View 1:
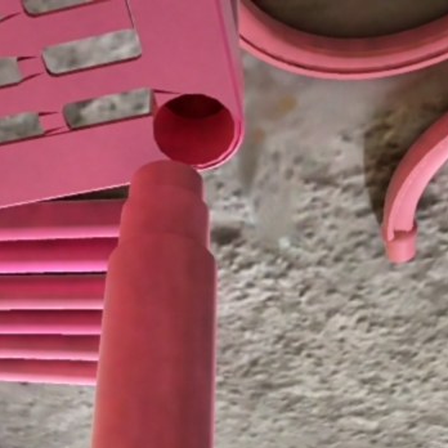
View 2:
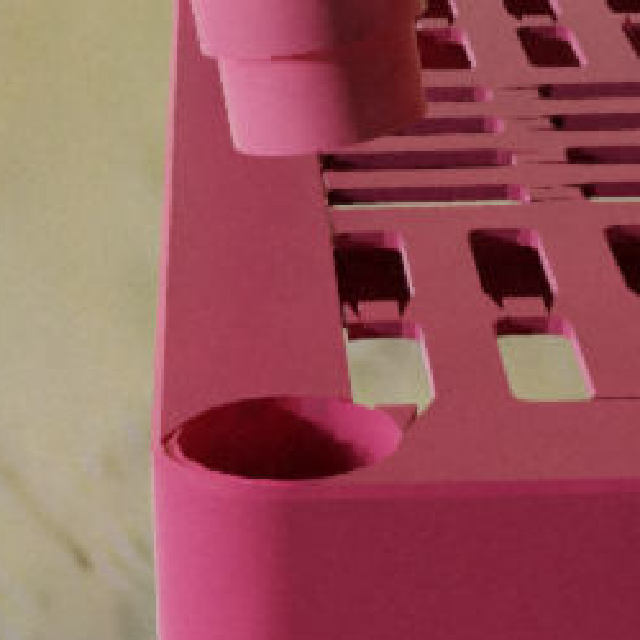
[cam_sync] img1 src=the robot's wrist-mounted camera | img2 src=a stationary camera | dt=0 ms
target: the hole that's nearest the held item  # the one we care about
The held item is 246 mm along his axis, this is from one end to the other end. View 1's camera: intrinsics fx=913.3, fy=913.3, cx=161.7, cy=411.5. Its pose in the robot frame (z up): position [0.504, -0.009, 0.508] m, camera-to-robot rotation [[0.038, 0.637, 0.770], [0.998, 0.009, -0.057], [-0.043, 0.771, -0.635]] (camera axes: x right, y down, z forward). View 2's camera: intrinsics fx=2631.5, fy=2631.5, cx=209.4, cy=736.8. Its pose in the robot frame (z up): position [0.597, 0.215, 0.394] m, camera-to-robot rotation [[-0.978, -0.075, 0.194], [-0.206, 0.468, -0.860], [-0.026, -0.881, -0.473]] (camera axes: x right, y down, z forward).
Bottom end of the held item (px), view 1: (167, 187)
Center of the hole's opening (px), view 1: (193, 130)
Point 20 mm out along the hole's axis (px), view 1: (192, 177)
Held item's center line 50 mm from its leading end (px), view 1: (157, 364)
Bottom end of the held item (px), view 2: (330, 126)
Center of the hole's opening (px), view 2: (288, 438)
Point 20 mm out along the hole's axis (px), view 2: (286, 233)
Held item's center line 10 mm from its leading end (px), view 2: (311, 17)
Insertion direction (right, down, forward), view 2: [0.03, 0.88, 0.47]
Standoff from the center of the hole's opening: 28.5 mm
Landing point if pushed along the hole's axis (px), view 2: (331, 418)
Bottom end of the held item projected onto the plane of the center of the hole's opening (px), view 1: (171, 119)

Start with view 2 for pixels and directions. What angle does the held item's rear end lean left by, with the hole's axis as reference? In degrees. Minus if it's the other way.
+10

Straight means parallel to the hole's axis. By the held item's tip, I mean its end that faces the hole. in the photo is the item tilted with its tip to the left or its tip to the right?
right

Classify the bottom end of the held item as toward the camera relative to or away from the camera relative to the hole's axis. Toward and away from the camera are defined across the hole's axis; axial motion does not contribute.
Away

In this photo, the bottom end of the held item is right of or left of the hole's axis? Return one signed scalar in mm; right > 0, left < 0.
+4.1

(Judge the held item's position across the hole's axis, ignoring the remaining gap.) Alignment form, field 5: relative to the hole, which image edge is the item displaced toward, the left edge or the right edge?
Right edge

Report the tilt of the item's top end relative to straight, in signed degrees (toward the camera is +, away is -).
-2°
